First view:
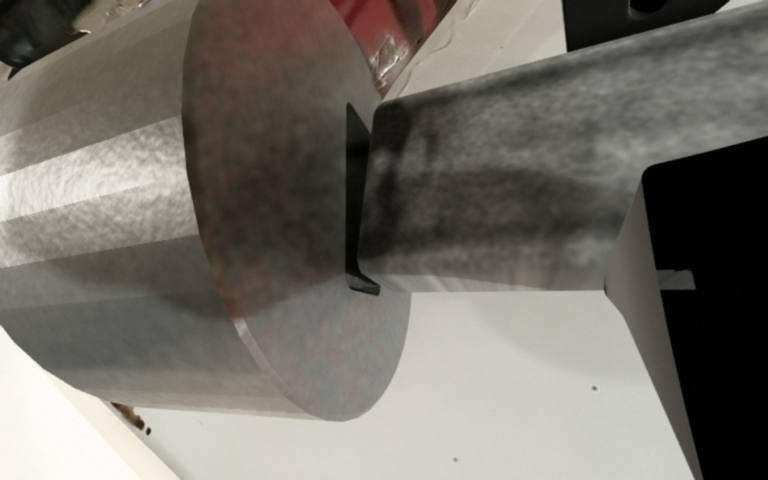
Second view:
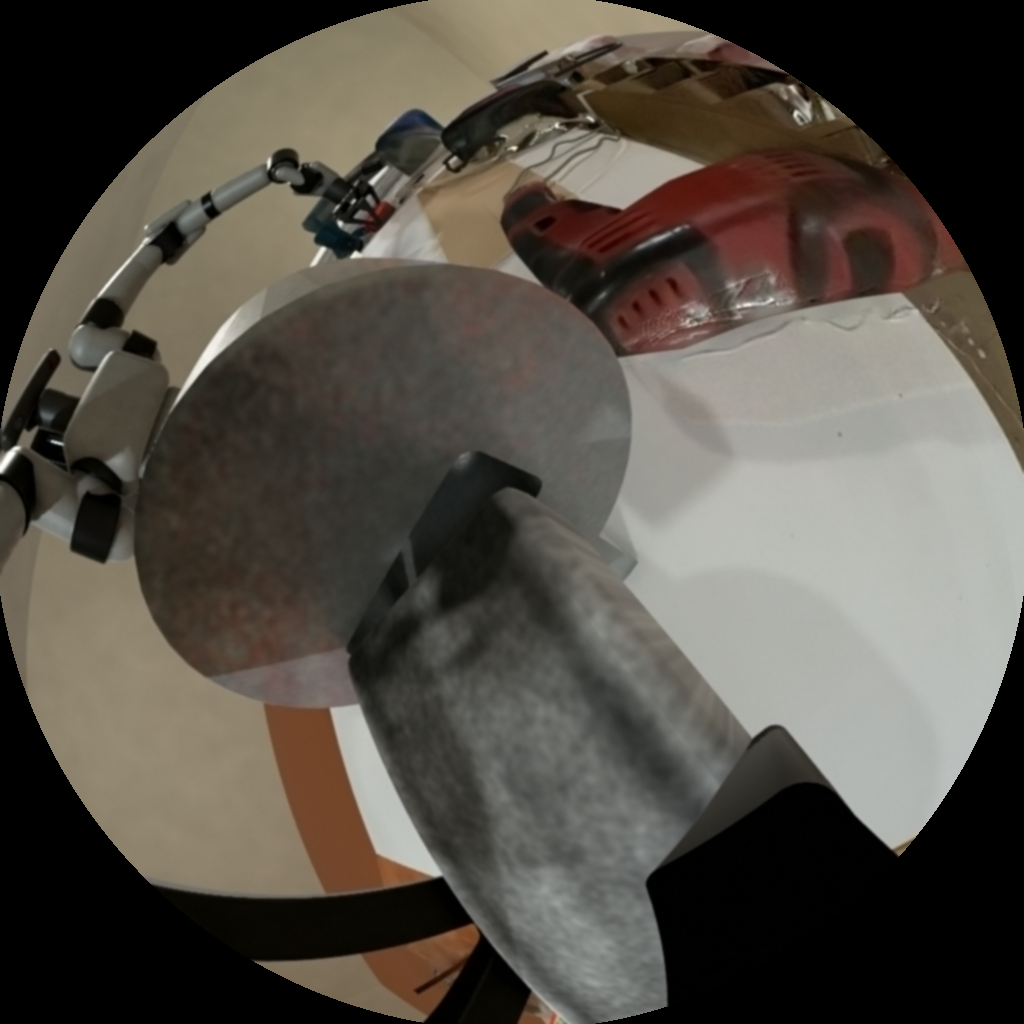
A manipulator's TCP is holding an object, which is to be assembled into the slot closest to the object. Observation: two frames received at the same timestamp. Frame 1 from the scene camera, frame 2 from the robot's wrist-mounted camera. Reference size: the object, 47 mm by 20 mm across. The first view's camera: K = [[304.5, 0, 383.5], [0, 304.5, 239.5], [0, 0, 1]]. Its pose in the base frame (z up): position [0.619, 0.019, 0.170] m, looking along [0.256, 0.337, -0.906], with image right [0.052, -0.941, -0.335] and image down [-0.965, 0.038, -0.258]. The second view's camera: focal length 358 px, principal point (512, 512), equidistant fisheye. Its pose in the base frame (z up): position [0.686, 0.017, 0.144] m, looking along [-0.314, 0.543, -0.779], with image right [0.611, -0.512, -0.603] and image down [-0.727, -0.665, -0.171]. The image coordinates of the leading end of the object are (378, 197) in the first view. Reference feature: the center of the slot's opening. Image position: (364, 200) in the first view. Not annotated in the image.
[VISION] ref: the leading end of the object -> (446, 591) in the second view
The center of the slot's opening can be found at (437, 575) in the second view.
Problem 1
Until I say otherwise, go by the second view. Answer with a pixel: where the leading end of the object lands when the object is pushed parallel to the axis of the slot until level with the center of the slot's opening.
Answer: (435, 574)
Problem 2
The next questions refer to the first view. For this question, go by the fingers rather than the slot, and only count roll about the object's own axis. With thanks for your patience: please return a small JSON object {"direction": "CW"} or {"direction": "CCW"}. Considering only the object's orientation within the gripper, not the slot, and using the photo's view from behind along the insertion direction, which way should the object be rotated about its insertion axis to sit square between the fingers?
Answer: {"direction": "CCW"}
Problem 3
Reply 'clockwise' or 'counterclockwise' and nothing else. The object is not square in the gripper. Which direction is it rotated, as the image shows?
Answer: clockwise
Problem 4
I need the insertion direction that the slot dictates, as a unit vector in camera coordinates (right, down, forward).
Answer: [-0.94, 0.12, 0.31]
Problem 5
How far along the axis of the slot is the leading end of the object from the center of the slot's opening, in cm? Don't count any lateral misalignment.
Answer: 0.4 cm
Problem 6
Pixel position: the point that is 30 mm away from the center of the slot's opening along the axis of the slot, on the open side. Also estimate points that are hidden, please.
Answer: (482, 179)
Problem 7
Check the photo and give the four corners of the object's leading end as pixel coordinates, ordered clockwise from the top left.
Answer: (371, 103), (396, 149), (385, 291), (351, 270)
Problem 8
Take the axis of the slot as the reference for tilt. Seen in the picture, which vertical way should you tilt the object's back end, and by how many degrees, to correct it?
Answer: Up, 1.9°
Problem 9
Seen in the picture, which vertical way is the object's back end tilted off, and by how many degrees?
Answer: Down, 1.9°
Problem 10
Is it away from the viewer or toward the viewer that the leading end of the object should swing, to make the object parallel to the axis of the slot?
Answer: toward
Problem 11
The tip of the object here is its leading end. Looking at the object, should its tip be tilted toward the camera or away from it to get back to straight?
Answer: toward
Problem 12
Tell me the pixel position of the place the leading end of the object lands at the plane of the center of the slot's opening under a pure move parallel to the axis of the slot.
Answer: (363, 199)
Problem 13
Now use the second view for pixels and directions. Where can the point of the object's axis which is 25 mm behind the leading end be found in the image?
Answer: (517, 716)
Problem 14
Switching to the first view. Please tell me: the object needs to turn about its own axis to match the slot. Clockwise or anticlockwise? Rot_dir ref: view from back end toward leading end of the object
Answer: anticlockwise
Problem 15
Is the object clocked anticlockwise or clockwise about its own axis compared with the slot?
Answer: clockwise
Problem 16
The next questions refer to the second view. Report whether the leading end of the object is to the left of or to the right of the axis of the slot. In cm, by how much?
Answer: 0.0 cm
